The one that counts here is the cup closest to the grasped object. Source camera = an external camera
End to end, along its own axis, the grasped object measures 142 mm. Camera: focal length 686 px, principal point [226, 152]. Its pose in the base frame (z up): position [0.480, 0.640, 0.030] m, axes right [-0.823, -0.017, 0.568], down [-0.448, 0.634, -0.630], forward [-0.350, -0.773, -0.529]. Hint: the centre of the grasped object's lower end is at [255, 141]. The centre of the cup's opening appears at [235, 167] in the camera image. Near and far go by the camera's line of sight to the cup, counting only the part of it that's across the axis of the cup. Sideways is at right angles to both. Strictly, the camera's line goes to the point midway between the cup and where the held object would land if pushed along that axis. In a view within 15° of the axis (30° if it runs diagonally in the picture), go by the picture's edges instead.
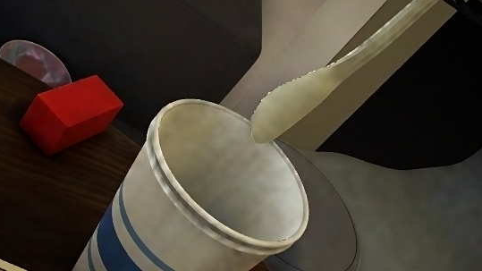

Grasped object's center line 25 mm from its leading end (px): [298, 106]
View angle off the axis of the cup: 57.7°
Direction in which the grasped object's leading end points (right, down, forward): [-0.76, 0.62, 0.20]
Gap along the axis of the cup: 19.5 mm
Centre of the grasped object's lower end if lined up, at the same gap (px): [260, 140]
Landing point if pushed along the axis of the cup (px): [230, 168]
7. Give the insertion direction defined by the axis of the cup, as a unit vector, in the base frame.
[0.00, 0.00, -1.00]
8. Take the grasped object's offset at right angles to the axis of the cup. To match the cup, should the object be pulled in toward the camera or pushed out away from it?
Pushed out
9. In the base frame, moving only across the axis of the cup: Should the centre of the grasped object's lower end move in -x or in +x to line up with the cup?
-x
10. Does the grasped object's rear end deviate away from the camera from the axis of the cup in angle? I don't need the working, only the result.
Yes
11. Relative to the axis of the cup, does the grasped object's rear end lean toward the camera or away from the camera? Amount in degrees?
20.4° away
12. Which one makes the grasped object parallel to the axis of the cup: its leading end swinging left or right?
Right
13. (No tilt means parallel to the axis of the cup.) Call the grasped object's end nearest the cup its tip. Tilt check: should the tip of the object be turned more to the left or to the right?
right
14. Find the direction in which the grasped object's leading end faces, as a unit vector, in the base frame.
[0.27, 0.25, -0.93]
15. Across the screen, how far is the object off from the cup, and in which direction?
1.2 mm to the left
